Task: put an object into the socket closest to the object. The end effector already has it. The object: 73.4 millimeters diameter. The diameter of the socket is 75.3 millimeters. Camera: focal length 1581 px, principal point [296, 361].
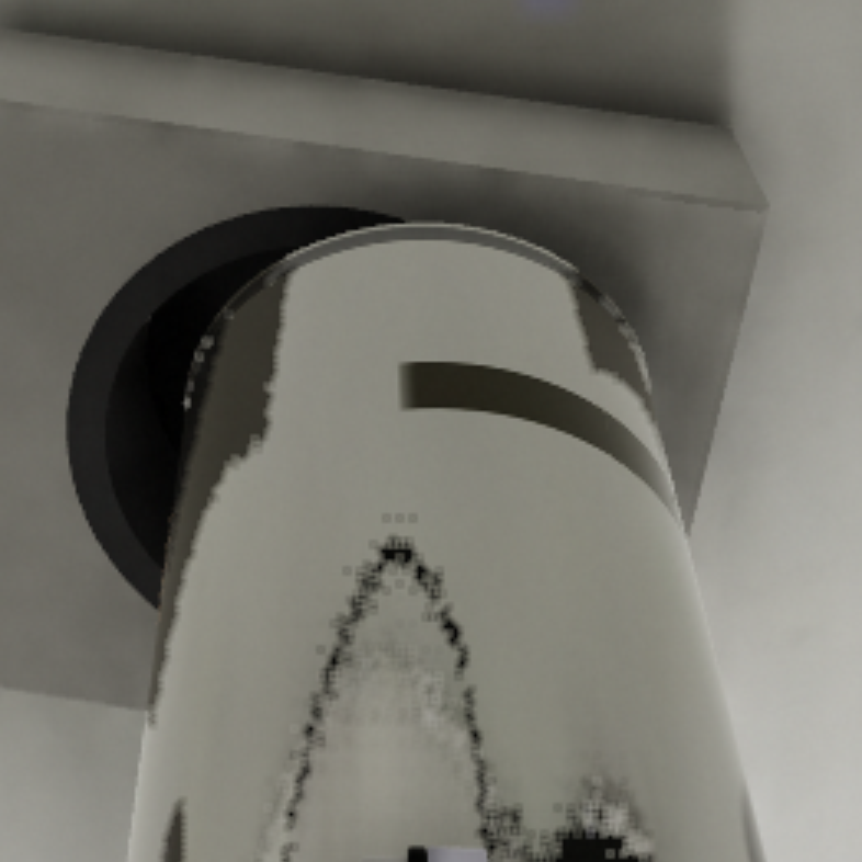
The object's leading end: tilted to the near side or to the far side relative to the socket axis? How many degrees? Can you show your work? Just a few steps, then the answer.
Leading end at [415, 420]
50 mm back along its center line: [428, 656]
If it were straight, that would be at [398, 587]
The difference has a component of 69.1 px to the far side
At about 6.45 px/mm, that's 69.1 / 6.45 = 10.7 mm
Its back end leans asin(10.7 / 50) = 12° that way, so its leading end points to the near side
=> 12 deg to the near side
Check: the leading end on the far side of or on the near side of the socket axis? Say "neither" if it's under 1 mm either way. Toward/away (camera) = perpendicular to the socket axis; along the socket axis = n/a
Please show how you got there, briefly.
Leading end at [415, 420], socket at [323, 455]
Gap along the axis ≈ 11.5 mm
Pushed straight in, it lands at [418, 389]
Its miss has a component of 80.3 px to the near side
Scale that way ≈ 5.36 px/mm
Offset = 80.3 / 5.36 = 15.0 mm
=> Near side
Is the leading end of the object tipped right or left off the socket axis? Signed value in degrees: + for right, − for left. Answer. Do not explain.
-6
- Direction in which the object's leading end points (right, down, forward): [0.03, -0.60, 0.80]
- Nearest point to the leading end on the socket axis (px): [316, 487]
